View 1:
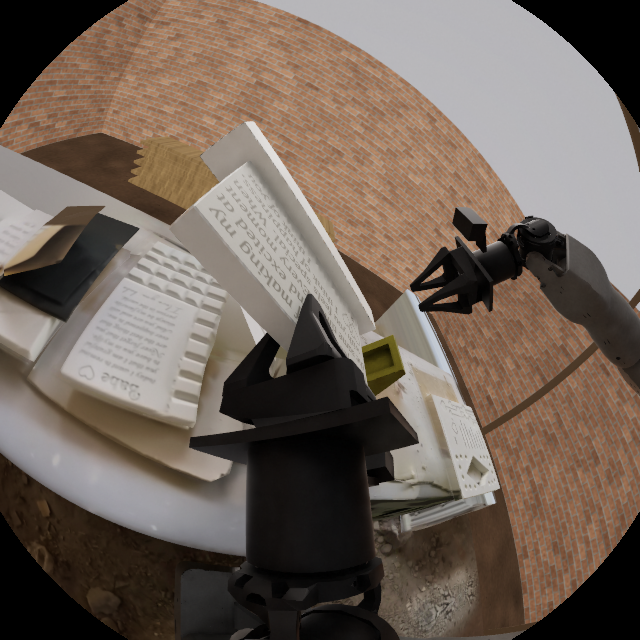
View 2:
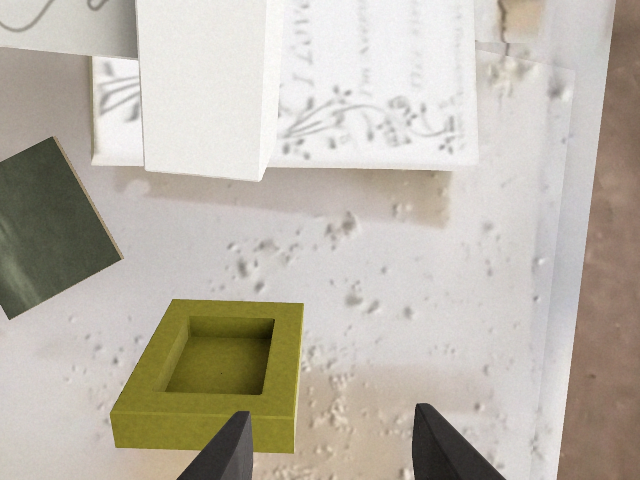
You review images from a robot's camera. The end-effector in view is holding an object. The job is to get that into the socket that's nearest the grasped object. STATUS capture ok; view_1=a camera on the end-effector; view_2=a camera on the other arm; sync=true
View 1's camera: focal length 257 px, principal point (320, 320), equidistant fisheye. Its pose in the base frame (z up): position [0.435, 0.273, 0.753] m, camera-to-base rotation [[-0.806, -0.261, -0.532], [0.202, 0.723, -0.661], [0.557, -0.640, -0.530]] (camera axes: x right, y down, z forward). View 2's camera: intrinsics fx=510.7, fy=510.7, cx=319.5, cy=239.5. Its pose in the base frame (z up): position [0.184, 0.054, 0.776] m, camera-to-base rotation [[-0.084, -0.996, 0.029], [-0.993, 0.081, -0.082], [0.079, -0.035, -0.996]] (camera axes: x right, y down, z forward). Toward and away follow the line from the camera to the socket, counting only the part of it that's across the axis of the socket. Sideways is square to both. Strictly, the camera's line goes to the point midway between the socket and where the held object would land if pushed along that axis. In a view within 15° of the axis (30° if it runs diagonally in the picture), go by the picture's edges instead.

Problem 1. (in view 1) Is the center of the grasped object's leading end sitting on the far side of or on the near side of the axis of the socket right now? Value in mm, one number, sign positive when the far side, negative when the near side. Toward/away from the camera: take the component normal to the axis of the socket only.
2
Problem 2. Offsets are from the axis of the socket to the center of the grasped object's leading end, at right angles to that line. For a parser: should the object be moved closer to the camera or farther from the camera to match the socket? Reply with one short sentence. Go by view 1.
It should be moved closer to the camera.
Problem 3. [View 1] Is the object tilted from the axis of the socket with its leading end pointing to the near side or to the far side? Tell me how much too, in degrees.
3.3 deg to the near side
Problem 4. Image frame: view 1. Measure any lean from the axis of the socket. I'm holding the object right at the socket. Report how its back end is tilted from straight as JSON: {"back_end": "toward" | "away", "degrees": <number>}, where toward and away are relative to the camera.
{"back_end": "away", "degrees": 3.3}
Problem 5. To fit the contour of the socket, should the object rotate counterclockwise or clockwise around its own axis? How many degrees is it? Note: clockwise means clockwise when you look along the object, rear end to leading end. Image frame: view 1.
0.2 deg counterclockwise
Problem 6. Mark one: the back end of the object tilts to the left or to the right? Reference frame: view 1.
right
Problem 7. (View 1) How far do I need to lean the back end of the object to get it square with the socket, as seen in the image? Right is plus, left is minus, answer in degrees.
-2.3°
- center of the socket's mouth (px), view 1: (375, 360)
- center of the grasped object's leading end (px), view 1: (357, 326)
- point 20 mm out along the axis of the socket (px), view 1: (370, 354)
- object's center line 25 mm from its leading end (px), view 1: (349, 313)
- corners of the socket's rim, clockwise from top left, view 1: (357, 354), (388, 343), (394, 365), (361, 377)
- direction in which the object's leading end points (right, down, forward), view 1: [0.48, 0.62, 0.62]
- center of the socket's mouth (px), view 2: (220, 350)
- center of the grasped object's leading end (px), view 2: (217, 156)
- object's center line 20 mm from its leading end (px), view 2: (218, 96)
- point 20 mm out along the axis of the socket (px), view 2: (217, 309)
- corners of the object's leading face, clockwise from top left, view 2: (142, 171), (183, 135), (276, 144), (260, 183)
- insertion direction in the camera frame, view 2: [-0.03, 0.92, 0.40]
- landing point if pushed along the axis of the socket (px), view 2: (228, 360)
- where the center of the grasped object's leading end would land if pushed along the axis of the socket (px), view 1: (378, 356)
